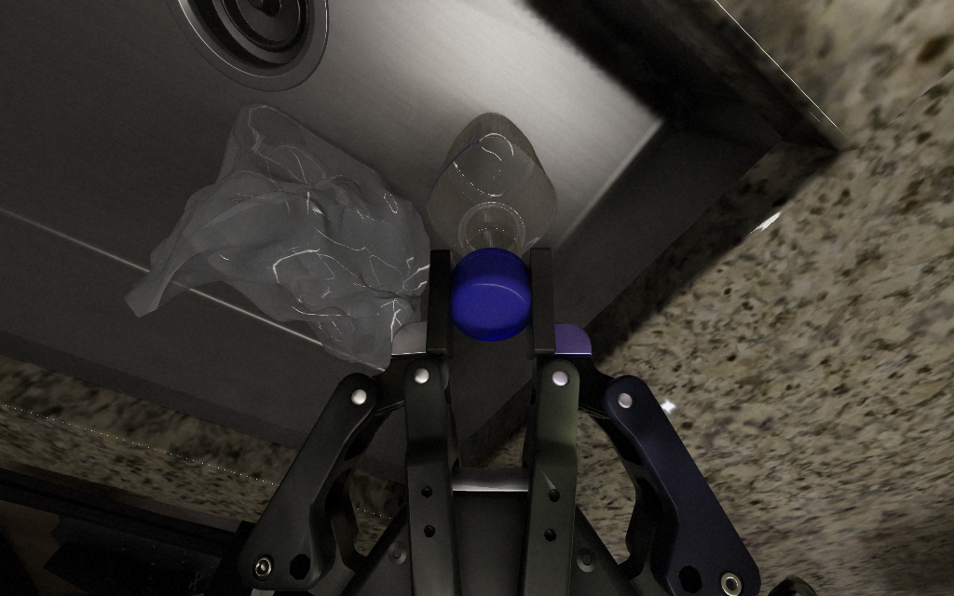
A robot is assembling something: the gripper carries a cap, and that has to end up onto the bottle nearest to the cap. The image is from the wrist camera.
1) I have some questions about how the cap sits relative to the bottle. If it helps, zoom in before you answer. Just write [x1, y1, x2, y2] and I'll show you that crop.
[400, 190, 540, 330]
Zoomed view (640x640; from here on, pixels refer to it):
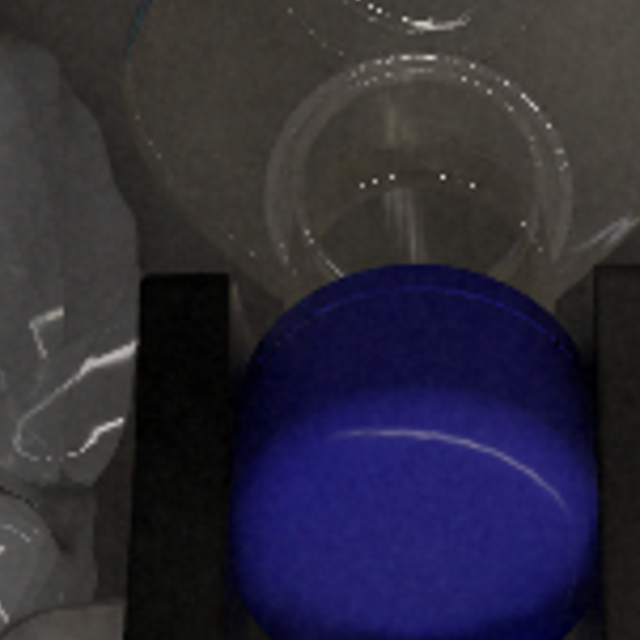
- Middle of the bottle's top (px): (419, 297)
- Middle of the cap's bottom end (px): (415, 420)
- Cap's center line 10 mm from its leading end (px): (415, 492)
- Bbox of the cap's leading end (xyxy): [238, 262, 594, 558]
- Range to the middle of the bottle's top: 14.5 cm
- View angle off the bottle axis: 27°
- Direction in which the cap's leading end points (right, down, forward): [0.03, -0.60, 0.80]
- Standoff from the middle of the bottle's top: 18 mm
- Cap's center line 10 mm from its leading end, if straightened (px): (416, 488)
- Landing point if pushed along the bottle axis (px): (415, 317)

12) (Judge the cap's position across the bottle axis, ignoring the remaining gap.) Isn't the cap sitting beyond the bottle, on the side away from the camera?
Yes
